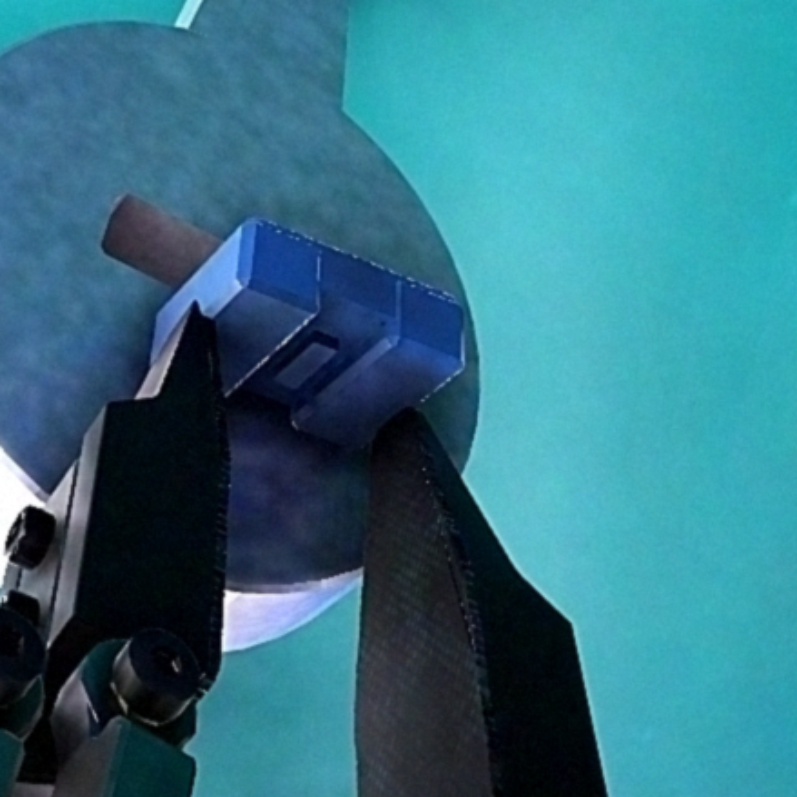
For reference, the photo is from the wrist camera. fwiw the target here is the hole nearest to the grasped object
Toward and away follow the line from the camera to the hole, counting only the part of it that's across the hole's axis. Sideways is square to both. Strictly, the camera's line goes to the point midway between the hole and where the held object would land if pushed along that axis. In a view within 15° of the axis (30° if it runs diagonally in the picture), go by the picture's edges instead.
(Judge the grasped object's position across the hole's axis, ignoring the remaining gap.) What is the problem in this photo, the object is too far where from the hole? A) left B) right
B

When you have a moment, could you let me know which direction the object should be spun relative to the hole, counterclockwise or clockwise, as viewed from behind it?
Clockwise

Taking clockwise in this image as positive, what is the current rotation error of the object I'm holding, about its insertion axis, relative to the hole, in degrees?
-7°

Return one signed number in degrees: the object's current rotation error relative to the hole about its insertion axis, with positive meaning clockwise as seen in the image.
-7

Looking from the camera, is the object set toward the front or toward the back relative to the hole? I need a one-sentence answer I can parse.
It is set toward the front.

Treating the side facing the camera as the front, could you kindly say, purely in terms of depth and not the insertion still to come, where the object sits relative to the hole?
In front of it

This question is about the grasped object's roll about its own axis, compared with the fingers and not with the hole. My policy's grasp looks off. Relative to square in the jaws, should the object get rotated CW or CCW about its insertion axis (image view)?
CW
